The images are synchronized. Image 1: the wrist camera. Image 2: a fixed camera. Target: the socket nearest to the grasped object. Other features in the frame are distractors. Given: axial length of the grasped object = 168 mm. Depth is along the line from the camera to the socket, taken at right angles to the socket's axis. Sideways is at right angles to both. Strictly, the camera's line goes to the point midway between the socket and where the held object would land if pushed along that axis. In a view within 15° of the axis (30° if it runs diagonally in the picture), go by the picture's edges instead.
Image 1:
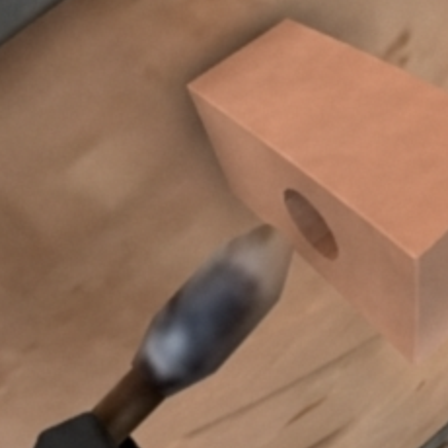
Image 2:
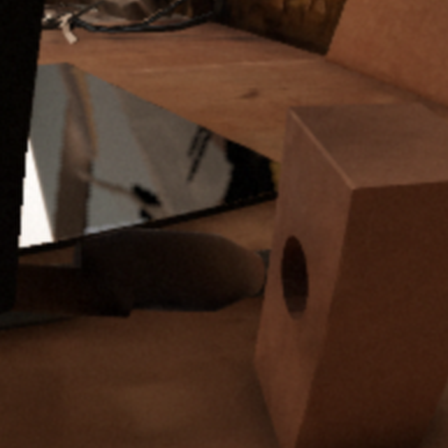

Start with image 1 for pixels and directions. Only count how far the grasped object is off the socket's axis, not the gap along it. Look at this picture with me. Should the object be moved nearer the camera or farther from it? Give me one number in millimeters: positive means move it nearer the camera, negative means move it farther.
-2.4 mm
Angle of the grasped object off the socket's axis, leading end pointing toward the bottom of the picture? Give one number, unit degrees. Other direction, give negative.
-13.5
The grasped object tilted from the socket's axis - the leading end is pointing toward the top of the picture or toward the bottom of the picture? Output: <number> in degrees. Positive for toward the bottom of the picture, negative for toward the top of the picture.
-13.5
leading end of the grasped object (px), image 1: x=278, y=236
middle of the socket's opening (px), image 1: x=310, y=224
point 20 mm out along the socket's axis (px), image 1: x=239, y=278
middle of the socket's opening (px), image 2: x=293, y=278
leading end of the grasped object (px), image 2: x=256, y=273
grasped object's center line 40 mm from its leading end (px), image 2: x=82, y=267
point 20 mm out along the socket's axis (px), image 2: x=206, y=284
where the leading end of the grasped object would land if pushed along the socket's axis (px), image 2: x=289, y=271
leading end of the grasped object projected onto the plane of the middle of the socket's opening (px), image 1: x=307, y=215
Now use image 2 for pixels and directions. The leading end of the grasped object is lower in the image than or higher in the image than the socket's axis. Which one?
higher
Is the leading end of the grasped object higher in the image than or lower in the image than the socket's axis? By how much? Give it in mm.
higher, 1.7 mm
